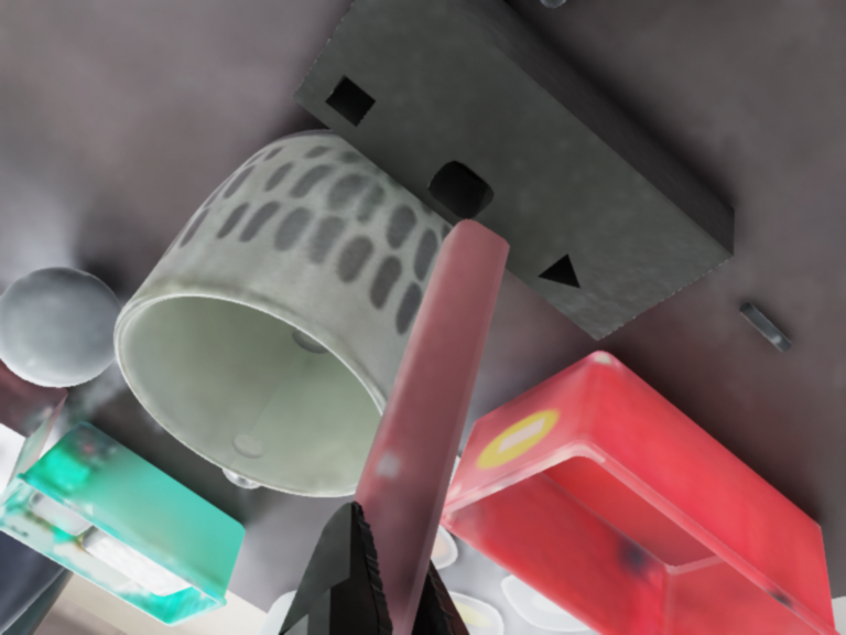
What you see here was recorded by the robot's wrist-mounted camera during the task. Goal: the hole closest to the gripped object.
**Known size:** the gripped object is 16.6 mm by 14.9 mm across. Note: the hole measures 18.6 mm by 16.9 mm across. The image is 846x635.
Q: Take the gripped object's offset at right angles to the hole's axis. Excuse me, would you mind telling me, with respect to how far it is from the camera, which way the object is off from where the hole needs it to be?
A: Too near the camera
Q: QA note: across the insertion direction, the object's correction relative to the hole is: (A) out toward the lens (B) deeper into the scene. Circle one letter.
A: B
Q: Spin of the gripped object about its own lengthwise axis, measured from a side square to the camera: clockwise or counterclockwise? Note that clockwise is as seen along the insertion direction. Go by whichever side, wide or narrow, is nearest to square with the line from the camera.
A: clockwise
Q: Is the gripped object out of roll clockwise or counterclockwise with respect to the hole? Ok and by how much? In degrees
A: 5 deg counterclockwise
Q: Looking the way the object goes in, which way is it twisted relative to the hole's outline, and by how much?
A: Counterclockwise, 5°
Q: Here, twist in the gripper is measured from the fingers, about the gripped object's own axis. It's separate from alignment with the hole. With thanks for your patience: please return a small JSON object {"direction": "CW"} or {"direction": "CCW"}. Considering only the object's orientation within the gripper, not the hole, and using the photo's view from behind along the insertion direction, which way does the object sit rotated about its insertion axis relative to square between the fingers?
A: {"direction": "CCW"}
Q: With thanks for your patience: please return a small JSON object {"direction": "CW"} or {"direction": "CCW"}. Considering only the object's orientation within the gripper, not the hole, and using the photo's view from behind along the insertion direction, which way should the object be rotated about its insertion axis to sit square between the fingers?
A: {"direction": "CW"}
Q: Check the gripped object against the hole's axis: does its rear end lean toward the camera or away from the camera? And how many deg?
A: 1 deg away
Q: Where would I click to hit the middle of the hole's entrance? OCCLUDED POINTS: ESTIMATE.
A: [460, 190]
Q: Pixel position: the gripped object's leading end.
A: [476, 246]
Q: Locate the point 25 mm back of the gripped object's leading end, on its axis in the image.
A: [457, 308]
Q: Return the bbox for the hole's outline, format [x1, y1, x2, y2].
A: [428, 160, 493, 219]
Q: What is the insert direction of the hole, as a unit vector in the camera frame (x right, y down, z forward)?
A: [0.30, -0.67, 0.69]
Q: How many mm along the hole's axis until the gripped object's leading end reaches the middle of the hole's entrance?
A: 29.7 mm
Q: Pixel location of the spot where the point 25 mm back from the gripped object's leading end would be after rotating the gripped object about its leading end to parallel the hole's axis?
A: [451, 304]
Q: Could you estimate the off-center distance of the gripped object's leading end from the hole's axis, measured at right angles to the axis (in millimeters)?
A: 12.9
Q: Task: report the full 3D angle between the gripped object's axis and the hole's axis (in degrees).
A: 4
